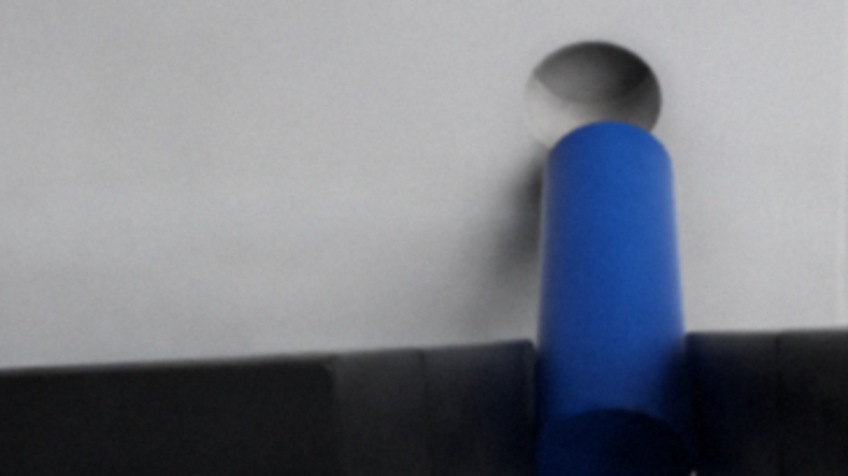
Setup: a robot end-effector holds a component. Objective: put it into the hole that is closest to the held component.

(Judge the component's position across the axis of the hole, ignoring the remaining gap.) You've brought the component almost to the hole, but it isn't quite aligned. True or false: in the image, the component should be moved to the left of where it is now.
True

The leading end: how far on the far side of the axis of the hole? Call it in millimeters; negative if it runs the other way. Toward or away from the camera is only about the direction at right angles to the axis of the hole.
9

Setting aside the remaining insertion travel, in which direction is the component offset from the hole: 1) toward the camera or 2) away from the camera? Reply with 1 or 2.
2

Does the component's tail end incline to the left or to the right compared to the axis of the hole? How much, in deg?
left, 0.4°

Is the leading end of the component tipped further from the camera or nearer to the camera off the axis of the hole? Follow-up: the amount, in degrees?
nearer, 1.8°

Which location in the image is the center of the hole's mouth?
(591, 102)

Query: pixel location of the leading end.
(608, 173)

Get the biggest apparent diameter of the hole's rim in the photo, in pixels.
135 px

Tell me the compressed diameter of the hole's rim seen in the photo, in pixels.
117 px

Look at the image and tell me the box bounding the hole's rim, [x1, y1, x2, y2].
[524, 42, 659, 160]

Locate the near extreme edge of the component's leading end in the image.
(607, 118)

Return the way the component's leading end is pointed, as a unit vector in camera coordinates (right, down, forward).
[0.05, -0.57, 0.82]

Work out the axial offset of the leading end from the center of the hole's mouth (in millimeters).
3 mm

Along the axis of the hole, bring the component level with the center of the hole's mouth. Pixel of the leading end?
(607, 161)
